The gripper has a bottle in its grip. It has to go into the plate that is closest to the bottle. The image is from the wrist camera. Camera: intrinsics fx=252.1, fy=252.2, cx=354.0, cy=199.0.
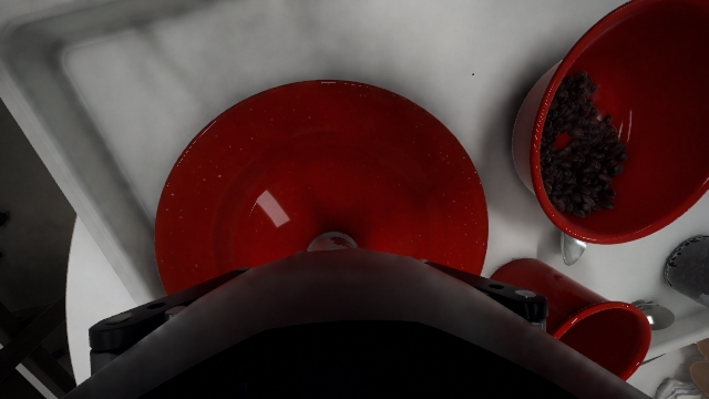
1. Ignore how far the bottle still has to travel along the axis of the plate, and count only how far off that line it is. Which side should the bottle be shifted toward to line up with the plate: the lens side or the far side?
the lens side

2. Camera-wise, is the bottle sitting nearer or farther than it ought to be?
farther

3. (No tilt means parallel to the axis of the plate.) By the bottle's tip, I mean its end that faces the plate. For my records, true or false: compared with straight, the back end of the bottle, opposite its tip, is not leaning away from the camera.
True

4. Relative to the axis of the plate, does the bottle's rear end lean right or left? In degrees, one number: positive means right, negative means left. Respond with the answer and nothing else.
-1
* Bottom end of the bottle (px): (333, 259)
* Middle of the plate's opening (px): (335, 251)
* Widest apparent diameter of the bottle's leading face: 56 px
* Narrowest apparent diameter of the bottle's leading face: 54 px
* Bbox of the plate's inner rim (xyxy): [214, 136, 442, 344]
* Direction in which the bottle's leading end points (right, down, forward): [-0.10, 0.00, 1.00]
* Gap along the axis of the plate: 5.9 mm
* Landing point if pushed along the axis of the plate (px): (332, 255)
